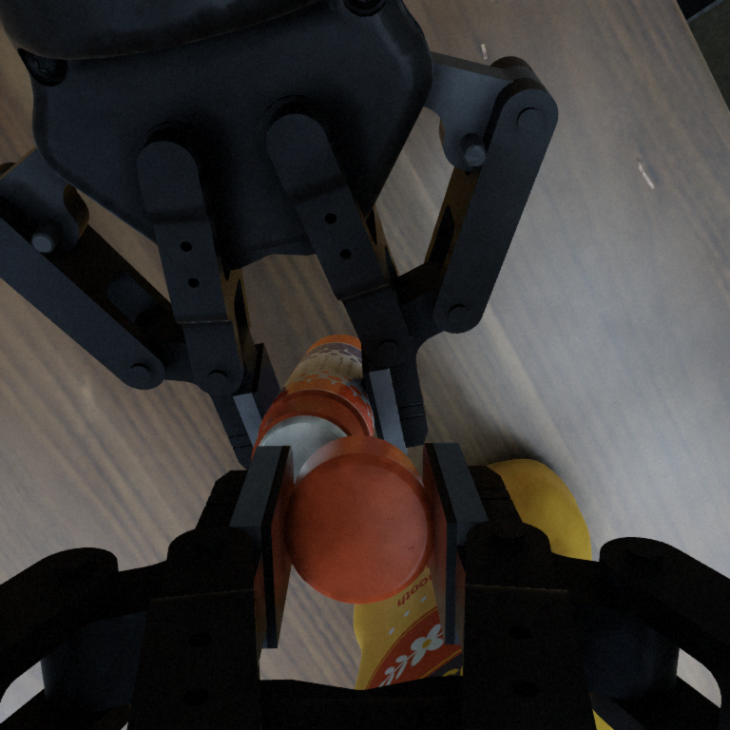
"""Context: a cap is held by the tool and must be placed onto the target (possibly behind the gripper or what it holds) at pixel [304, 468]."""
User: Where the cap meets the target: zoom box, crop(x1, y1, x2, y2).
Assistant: crop(190, 290, 510, 610)
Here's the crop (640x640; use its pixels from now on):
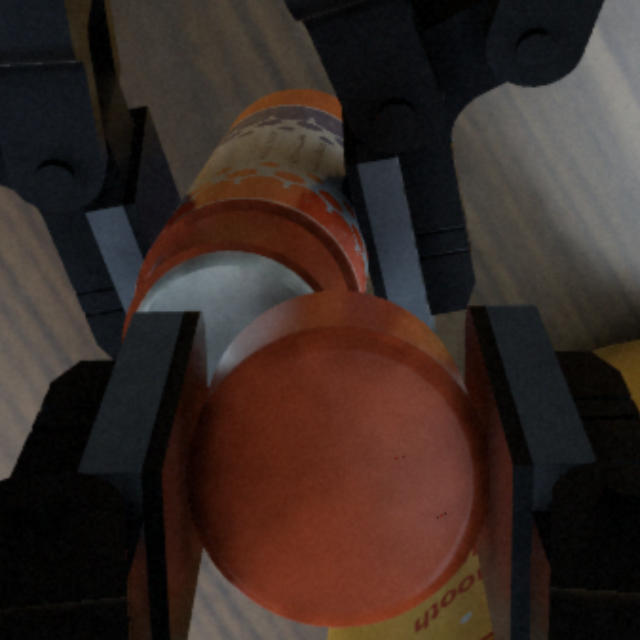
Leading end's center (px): (336, 420)
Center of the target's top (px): (228, 357)
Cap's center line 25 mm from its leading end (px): (339, 483)
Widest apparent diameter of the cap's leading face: 263 px
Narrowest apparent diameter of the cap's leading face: 259 px
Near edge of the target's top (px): (255, 260)
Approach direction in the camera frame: [0.06, -0.20, 0.98]
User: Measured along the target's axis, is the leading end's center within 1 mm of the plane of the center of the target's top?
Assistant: No
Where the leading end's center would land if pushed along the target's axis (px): (342, 391)
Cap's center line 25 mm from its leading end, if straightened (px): (317, 527)
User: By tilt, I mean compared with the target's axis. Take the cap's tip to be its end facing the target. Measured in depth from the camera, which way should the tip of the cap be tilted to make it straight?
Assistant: Toward the camera
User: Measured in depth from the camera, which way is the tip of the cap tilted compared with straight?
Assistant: Away from the camera
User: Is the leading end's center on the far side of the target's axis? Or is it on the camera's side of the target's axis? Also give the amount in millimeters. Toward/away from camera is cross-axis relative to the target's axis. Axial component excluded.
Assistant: Far side, 0.2 mm
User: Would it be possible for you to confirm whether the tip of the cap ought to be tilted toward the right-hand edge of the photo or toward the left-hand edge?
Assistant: It ought to be tilted toward the right-hand edge.
